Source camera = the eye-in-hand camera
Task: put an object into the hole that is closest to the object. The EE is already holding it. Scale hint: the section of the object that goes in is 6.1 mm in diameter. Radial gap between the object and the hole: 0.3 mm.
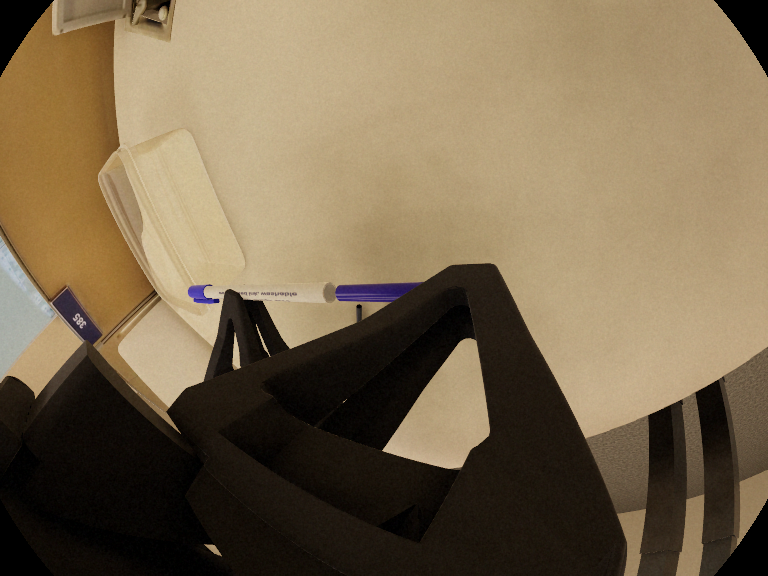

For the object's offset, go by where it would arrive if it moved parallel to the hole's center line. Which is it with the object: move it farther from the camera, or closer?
Move it farther from the camera, 3.5 mm.
